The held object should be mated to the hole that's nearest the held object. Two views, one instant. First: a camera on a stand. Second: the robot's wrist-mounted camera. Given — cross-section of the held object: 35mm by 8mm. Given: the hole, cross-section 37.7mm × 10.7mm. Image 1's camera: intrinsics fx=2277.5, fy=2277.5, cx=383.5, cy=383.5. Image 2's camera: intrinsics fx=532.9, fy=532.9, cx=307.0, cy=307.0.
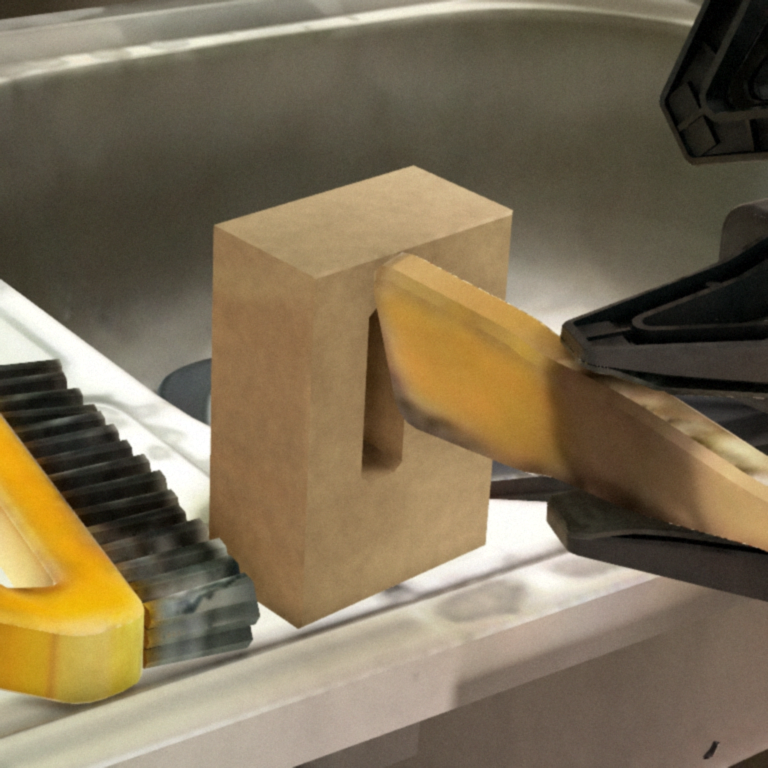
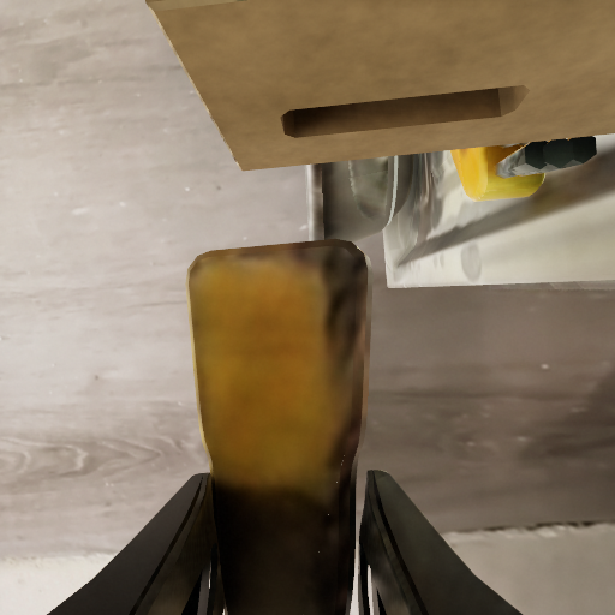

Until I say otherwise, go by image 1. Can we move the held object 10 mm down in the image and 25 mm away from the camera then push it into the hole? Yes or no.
No. Turn the held object 14° clockwise, as seen from its tail end. Then make that move, and push it straight in.

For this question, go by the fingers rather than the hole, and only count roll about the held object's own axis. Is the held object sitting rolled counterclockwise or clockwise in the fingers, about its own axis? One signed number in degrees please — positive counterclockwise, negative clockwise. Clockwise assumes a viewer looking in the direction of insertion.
18
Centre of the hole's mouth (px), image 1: (385, 391)
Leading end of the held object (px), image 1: (394, 333)
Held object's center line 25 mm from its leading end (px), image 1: (493, 380)
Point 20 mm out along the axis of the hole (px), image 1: (458, 431)
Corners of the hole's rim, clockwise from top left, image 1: (369, 309), (411, 295), (401, 469), (360, 485)
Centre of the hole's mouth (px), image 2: (401, 113)
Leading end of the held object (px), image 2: (274, 246)
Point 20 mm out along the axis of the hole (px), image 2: (413, 238)
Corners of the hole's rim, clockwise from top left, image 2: (278, 111), (534, 83), (511, 115), (285, 138)
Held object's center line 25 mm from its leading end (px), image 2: (280, 382)
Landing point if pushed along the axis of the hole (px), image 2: (268, 159)
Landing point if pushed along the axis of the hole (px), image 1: (333, 301)

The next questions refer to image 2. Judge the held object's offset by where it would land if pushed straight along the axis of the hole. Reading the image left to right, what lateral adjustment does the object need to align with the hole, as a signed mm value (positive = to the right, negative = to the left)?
+23 mm
